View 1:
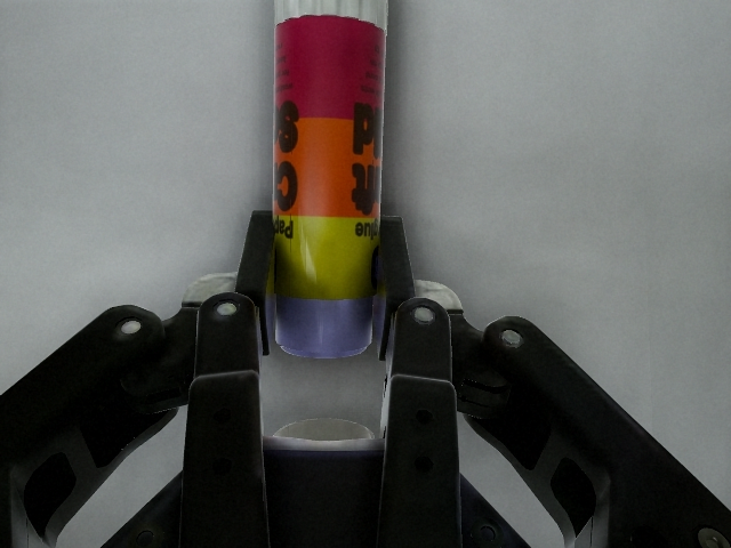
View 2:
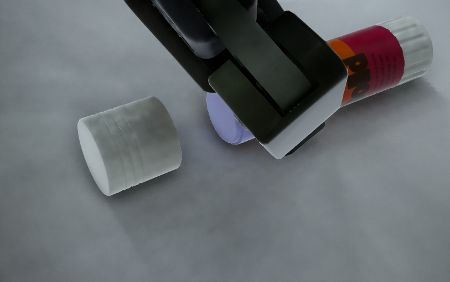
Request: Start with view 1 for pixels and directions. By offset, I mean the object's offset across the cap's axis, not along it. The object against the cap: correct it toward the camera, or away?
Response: toward the camera
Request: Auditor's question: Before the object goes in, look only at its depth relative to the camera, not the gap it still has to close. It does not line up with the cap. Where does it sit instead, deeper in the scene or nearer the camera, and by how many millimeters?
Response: Deeper in the scene, 2 mm
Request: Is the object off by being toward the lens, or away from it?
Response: Away from the lens, 2 mm.
